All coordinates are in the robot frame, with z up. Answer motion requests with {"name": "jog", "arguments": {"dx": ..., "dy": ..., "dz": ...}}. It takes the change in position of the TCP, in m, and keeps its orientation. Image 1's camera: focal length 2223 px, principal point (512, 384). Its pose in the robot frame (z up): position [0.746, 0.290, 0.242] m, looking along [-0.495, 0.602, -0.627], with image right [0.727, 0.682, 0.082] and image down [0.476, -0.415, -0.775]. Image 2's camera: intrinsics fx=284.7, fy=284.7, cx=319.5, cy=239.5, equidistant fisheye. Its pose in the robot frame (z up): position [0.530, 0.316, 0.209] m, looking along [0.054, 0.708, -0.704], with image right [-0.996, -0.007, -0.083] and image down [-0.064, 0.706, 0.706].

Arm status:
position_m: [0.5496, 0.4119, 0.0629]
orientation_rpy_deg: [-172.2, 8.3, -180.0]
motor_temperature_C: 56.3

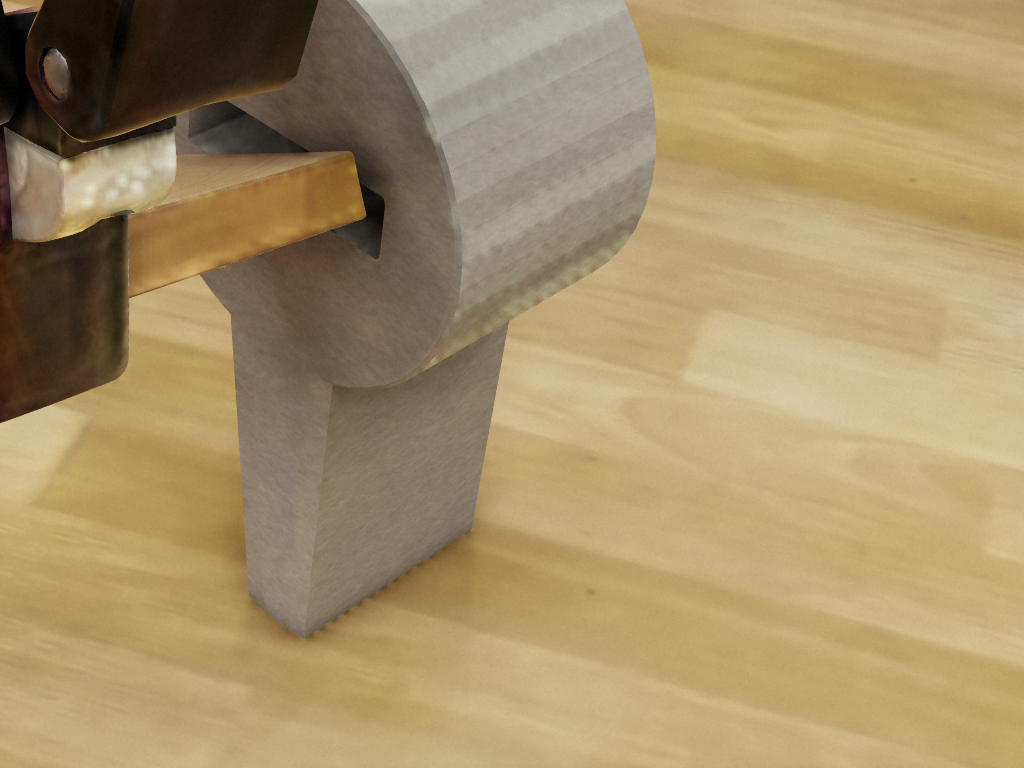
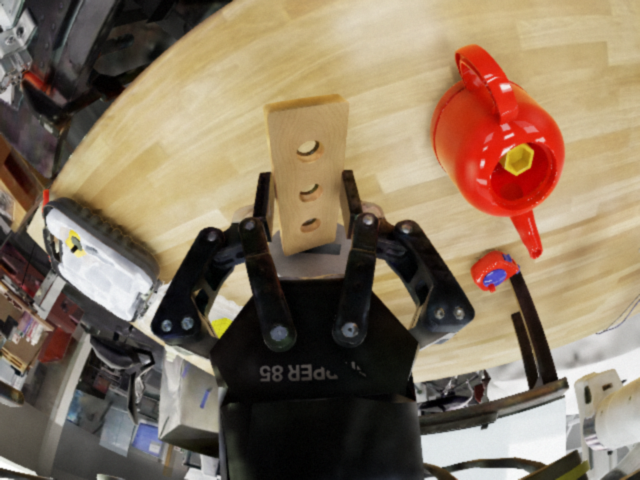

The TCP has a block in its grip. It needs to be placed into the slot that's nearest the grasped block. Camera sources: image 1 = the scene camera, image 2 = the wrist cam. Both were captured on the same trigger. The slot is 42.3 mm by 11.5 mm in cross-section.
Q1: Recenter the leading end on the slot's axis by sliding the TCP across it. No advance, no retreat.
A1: {"name": "jog", "arguments": {"dx": -0.0030, "dy": 0.0000, "dz": -0.0009}}
